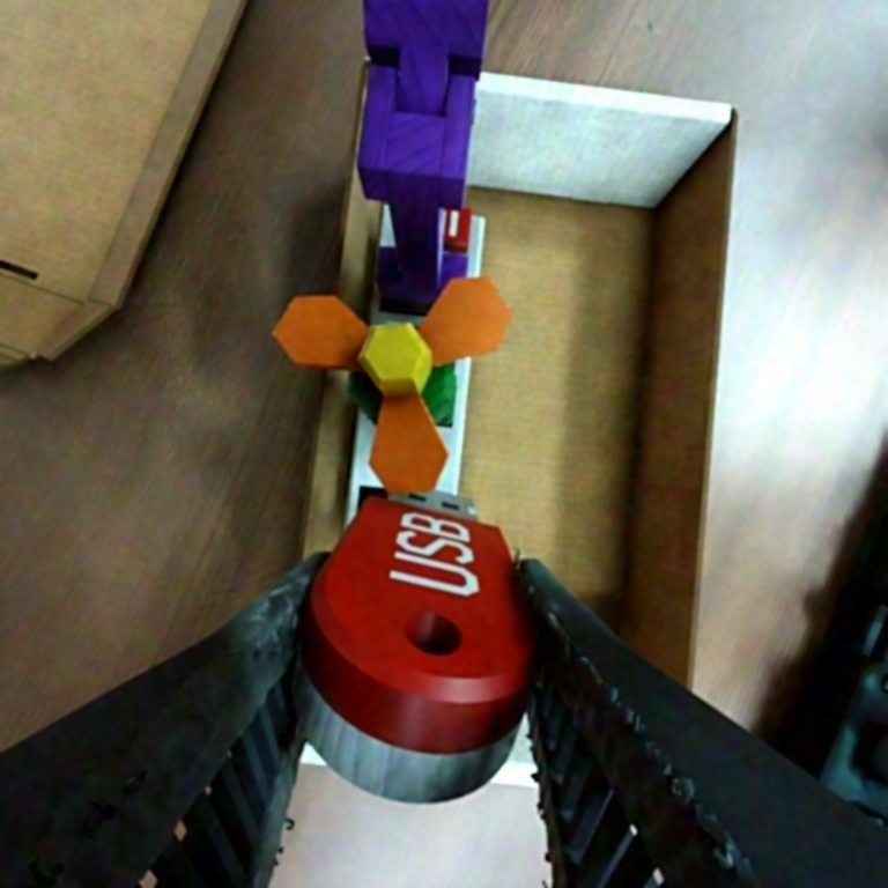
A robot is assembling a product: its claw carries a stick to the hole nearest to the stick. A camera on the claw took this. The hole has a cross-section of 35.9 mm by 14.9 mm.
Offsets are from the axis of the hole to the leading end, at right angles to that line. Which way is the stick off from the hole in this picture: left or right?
right
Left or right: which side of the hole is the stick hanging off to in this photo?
right
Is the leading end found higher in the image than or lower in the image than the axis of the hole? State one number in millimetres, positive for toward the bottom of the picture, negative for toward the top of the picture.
-7
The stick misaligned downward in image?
No
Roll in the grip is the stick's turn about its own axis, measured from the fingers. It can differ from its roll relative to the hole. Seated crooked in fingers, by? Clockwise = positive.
+12°
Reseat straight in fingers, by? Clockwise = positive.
-12°
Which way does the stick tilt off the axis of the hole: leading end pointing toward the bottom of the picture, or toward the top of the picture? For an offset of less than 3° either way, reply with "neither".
Up
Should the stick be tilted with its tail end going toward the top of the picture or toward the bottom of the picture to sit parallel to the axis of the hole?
Up
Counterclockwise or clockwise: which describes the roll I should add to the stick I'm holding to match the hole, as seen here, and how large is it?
Counterclockwise, 9°.
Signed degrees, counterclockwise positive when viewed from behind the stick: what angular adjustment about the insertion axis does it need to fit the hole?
+9
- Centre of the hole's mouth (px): (400, 511)
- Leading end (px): (430, 502)
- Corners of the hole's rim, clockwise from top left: (362, 489), (441, 497), (437, 533), (358, 525)
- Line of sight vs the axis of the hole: 10°
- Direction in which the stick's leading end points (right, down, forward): [-0.01, -0.17, 0.98]
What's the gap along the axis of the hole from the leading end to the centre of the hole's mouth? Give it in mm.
Hard to tell when looking along the axis: probably 19 to 39 mm. A look from the side would help.
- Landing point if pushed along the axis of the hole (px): (431, 496)
